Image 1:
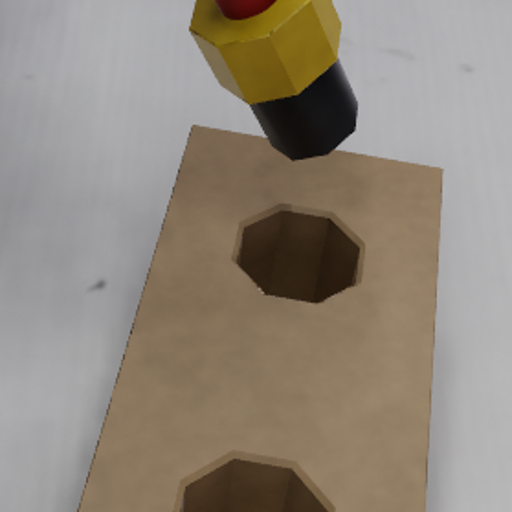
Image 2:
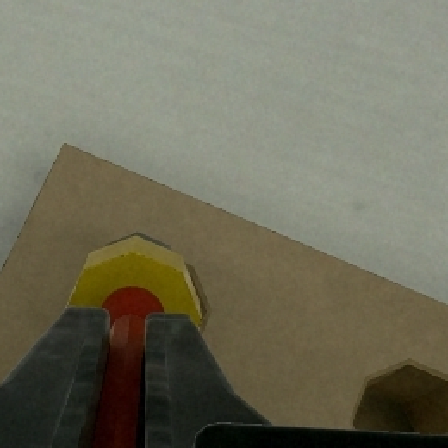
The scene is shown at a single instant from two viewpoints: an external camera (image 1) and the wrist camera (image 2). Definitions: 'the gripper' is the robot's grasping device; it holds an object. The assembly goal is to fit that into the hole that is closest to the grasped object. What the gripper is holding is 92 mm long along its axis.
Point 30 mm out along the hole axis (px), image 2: [156, 275]
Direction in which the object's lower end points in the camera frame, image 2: [0.01, -0.19, 0.98]
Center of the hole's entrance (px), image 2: [148, 309]

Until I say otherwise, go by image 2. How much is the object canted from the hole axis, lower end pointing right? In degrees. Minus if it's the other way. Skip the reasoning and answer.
+4
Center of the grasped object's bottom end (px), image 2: [137, 275]
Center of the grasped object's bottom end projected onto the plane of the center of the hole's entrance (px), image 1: [295, 238]
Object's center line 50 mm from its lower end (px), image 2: [127, 356]
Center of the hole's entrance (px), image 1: [299, 251]

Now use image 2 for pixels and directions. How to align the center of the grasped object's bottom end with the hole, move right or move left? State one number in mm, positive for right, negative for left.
+3.6

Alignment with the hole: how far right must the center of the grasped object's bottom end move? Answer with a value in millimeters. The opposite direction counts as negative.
+3.6
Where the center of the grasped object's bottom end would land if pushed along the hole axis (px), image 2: [131, 308]
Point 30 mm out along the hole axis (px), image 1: [320, 135]

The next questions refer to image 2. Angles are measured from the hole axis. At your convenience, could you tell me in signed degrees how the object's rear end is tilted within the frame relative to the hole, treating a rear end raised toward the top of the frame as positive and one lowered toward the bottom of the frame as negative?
-28°

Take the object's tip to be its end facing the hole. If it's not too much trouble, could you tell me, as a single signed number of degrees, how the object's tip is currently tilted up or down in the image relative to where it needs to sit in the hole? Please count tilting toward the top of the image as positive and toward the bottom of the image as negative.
+28°
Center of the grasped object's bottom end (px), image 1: [315, 126]

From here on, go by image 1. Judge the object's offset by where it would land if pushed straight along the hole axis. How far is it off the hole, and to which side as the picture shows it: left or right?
1.2 mm to the left

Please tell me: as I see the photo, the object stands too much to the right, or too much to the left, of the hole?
Too much to the left
